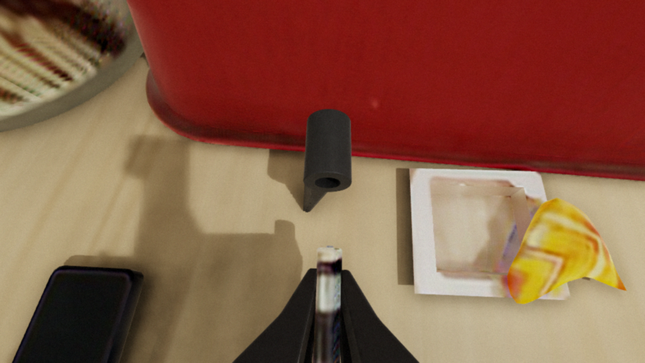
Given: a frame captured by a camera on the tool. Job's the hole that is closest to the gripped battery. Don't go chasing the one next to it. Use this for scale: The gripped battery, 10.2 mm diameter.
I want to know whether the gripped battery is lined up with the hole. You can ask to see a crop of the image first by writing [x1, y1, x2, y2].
[190, 90, 440, 340]
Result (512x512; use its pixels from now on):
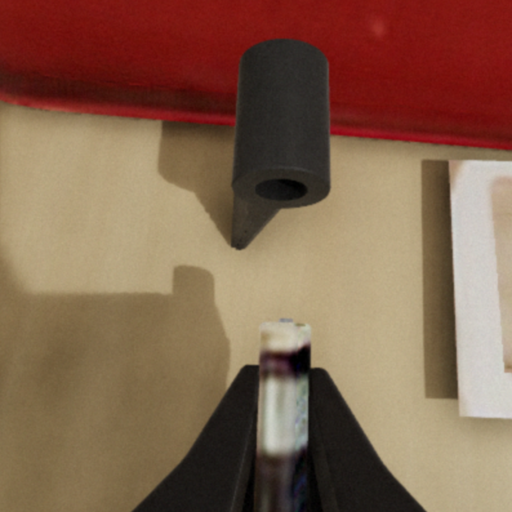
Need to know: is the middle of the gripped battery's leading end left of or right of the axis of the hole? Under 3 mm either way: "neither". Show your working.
Leading end at [285, 318], hole at [281, 190]
Gap along the axis ≈ 28.5 mm
Pushed straight in, it lands at [287, 189]
Its miss has a component of 6.9 px right
Scale that way ≈ 4.48 px/mm
Offset = 6.9 / 4.48 = 1.5 mm
Final answer: neither
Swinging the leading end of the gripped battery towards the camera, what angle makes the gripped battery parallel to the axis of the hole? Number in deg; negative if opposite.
-8
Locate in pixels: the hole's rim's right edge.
[308, 190]
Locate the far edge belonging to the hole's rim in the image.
[281, 200]
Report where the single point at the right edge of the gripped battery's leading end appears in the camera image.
[311, 319]
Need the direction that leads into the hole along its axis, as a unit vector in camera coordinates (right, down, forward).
[0.03, -0.91, 0.41]
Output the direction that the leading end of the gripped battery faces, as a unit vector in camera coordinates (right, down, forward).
[0.04, -0.96, 0.29]
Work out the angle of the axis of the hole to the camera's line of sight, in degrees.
66°
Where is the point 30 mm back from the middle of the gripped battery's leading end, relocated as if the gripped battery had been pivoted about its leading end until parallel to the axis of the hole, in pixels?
[283, 487]
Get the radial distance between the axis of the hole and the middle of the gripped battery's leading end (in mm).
1.6 mm
